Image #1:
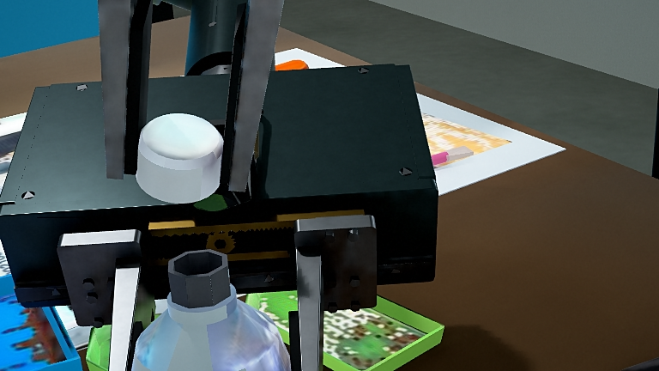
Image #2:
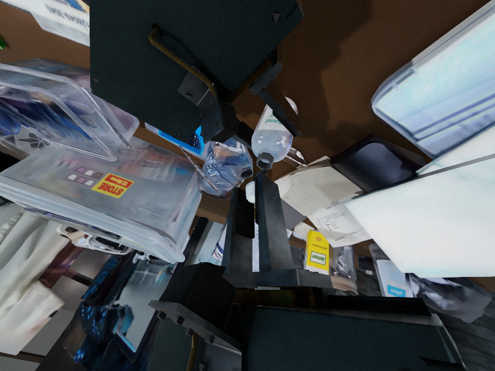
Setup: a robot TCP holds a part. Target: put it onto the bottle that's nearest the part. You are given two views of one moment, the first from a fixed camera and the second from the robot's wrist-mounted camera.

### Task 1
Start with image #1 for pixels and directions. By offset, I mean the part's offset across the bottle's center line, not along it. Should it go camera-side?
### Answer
No.
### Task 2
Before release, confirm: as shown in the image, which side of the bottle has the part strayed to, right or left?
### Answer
Left
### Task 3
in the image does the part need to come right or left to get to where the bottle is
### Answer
right
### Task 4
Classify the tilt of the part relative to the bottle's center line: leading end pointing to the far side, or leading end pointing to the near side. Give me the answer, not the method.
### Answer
far side
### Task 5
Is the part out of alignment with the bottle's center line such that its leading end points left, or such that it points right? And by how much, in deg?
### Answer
8° left
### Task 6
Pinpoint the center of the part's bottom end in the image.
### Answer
(178, 175)
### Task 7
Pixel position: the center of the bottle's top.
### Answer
(197, 263)
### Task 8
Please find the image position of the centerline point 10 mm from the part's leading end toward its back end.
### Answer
(180, 145)
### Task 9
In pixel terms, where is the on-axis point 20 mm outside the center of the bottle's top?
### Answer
(189, 196)
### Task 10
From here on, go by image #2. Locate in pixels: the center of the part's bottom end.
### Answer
(257, 186)
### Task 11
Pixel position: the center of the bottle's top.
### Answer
(264, 164)
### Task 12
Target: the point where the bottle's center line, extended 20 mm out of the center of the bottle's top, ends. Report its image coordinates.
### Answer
(259, 179)
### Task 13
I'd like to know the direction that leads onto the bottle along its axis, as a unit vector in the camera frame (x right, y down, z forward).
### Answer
[0.28, -0.79, 0.55]
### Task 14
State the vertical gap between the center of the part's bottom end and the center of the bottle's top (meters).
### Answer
0.027
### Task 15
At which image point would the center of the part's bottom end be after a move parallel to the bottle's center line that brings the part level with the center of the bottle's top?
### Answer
(263, 166)
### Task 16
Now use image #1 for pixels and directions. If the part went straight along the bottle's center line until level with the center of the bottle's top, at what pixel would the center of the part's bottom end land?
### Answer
(189, 266)
